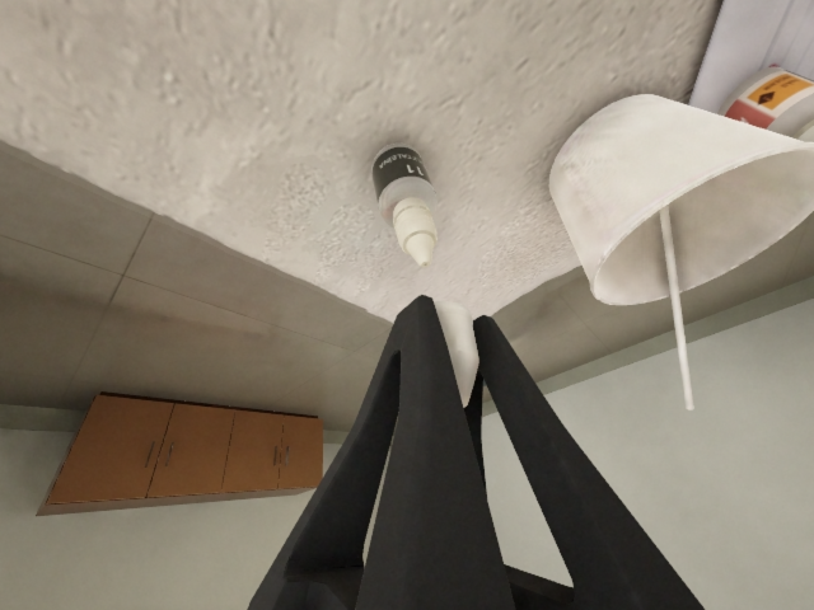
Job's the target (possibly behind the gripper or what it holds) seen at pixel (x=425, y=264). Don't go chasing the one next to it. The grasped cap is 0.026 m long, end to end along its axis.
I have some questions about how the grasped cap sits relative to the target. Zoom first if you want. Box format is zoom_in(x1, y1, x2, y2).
zoom_in(410, 230, 540, 360)
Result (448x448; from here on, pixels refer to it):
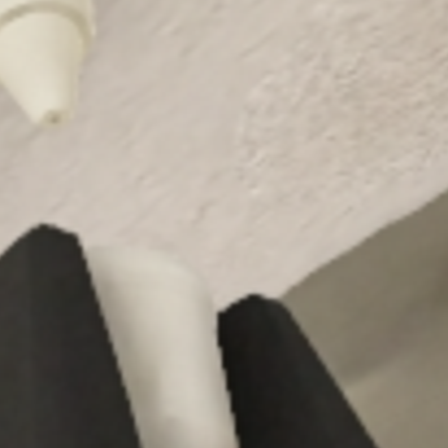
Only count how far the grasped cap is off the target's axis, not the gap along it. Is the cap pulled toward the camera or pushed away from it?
pushed
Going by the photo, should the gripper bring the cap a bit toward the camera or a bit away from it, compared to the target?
A bit toward the camera, 5 mm.
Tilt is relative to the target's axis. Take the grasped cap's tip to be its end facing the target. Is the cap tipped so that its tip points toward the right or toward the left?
Its tip points toward the right.
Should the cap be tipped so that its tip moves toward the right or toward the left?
Its tip should move toward the left.
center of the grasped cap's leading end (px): (99, 308)
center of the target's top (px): (54, 118)
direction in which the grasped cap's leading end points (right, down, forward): [-0.05, -0.82, 0.56]
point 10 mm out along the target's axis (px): (76, 202)
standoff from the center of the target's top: 18 mm
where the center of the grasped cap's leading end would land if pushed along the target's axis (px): (60, 156)
